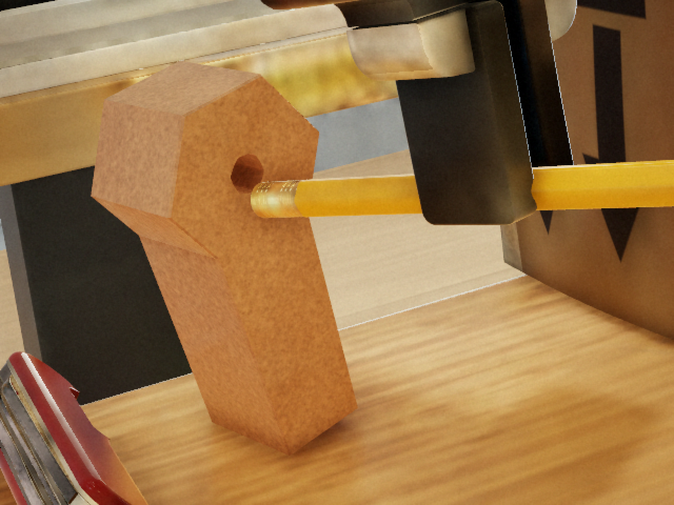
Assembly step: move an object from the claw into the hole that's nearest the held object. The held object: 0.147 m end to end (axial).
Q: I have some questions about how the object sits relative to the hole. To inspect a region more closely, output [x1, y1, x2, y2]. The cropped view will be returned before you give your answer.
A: [150, 100, 390, 340]
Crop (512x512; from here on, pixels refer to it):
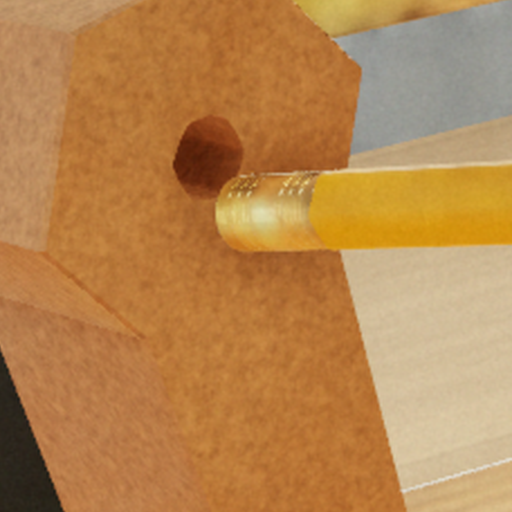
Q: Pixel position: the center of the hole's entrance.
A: (208, 158)
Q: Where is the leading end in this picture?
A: (244, 211)
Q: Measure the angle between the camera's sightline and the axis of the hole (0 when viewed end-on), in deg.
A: 38.1°
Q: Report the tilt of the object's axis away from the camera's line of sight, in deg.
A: 41.0°
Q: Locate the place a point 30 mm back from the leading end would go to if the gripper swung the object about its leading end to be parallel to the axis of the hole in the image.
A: (450, 264)
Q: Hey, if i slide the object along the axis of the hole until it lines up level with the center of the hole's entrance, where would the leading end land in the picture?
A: (175, 194)
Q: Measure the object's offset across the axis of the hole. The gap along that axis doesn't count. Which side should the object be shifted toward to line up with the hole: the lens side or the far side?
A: the far side
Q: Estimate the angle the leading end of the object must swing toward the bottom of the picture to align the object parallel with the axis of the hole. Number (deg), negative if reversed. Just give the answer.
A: -10.8
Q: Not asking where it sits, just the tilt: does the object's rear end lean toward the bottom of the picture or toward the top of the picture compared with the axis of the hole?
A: Up
